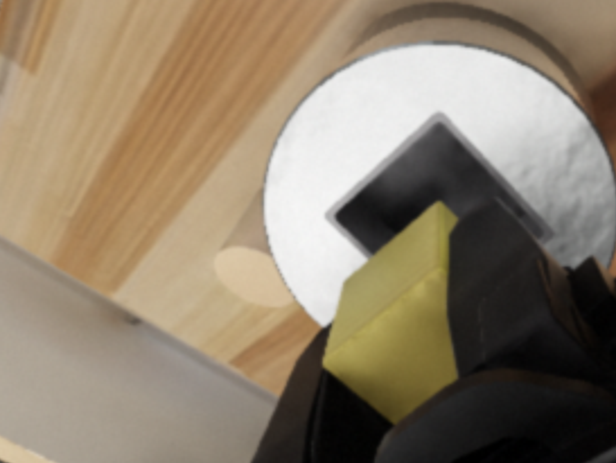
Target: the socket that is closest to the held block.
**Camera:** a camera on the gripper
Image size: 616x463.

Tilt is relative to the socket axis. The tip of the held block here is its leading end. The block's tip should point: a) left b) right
b
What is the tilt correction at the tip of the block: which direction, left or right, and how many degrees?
Right, 3°
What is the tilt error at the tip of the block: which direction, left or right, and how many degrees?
Left, 3°
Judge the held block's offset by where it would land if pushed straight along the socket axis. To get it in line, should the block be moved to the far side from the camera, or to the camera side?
To the camera side, 12.8 mm.
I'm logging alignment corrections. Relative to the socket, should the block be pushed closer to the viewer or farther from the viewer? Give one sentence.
It should be pushed closer to the viewer.
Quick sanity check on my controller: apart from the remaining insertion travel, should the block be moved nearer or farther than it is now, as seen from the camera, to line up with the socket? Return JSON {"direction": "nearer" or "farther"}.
{"direction": "nearer"}
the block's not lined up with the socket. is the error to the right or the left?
to the right
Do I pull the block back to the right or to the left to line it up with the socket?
left
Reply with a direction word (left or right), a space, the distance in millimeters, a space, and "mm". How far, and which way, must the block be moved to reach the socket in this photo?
left 1.6 mm
